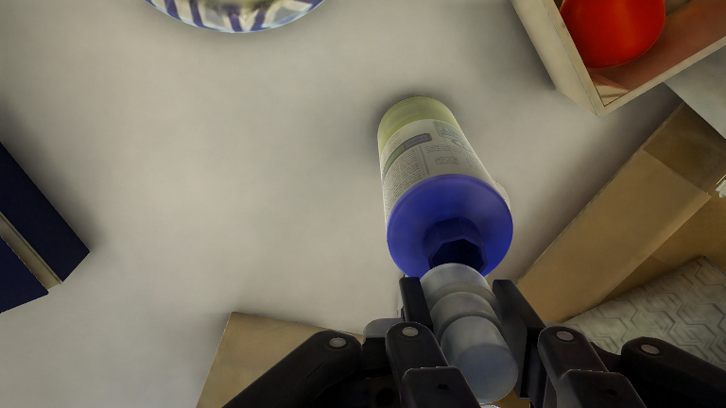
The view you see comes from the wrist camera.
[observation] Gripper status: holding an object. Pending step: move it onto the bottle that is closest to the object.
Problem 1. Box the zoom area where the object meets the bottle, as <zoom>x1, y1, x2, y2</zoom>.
<zoom>340, 98, 650, 408</zoom>
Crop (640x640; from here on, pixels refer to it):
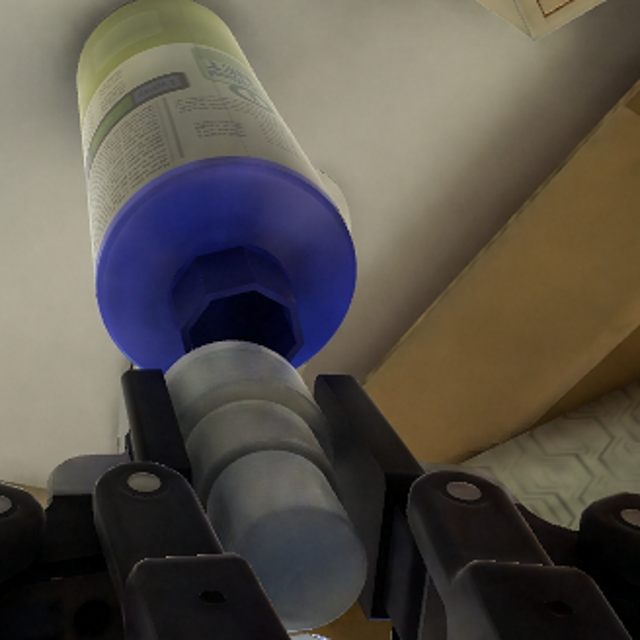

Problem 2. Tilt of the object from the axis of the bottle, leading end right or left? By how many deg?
Left, 4°

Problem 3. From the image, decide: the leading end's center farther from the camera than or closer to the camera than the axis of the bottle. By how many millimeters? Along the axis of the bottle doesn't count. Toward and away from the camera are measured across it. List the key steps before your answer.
Leading end at (229, 416), bottle at (242, 337)
Gap along the axis ≈ 11.9 mm
Pushed straight on, it lands at (218, 375)
Its miss has a component of 30.4 px farther from the camera
Scale that way ≈ 4.6 px/mm
Offset = 30.4 / 4.6 = 6.6 mm
=> Farther, 6.6 mm

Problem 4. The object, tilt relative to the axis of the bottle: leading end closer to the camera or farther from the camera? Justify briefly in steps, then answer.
Leading end at (229, 416)
30 mm back along its center line: (265, 502)
If it were straight, that would be at (263, 547)
The difference has a component of 38.7 px closer to the camera
At about 5.26 px/mm, that's 38.7 / 5.26 = 7.4 mm
Its tail end leans asin(7.4 / 30) = 14° that way, so its leading end points farther from the camera
=> Farther

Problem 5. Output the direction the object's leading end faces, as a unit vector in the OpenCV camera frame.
[0.00, -0.21, 0.98]

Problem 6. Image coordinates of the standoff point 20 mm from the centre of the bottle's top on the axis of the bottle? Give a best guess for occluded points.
(264, 407)
